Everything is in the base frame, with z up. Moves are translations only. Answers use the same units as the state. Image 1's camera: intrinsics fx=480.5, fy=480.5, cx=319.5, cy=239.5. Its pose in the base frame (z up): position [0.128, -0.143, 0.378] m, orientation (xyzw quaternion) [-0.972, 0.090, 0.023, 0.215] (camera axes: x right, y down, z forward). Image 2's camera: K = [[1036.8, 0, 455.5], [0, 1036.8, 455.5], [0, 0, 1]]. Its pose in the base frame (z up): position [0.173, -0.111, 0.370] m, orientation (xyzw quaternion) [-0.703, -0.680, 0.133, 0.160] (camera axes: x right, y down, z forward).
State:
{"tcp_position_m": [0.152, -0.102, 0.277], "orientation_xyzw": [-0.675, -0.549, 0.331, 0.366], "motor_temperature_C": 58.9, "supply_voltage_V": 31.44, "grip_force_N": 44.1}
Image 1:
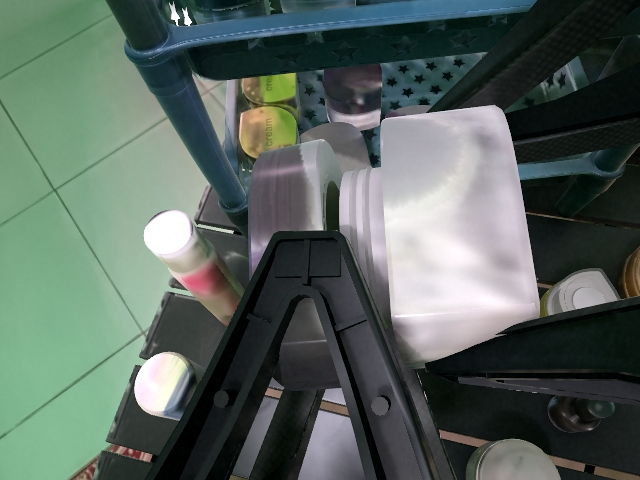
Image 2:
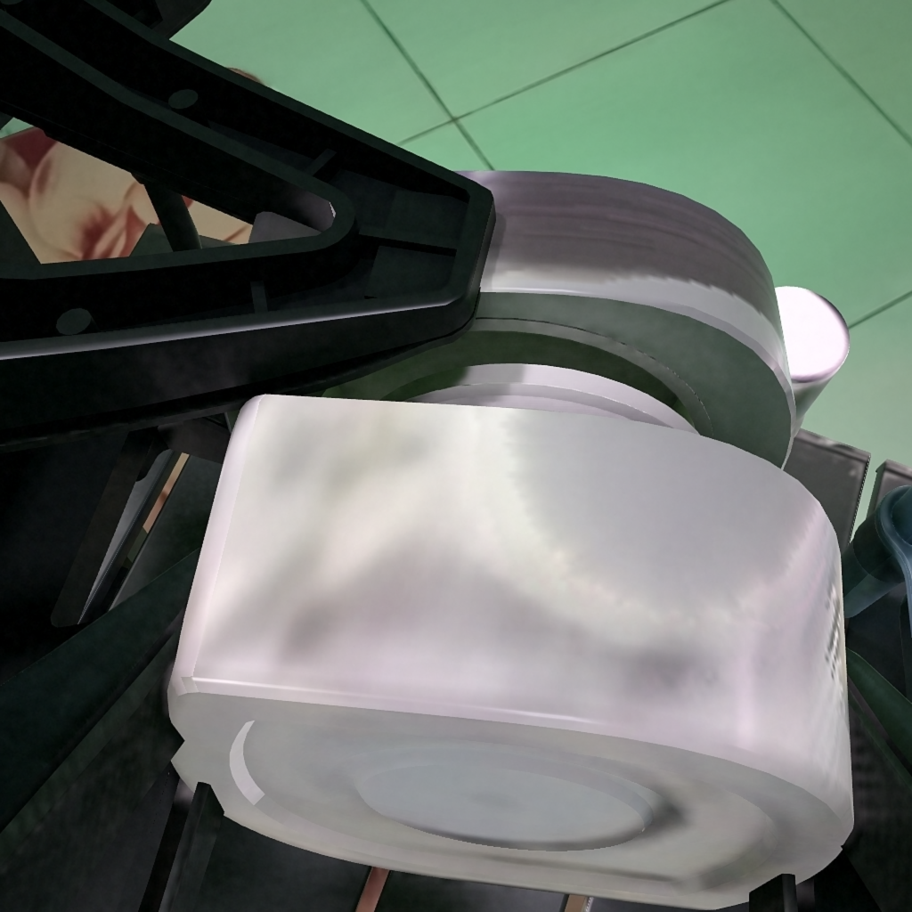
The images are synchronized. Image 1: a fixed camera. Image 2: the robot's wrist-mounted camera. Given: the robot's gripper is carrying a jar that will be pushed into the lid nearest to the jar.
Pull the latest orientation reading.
[-0.675, -0.549, 0.331, 0.366]
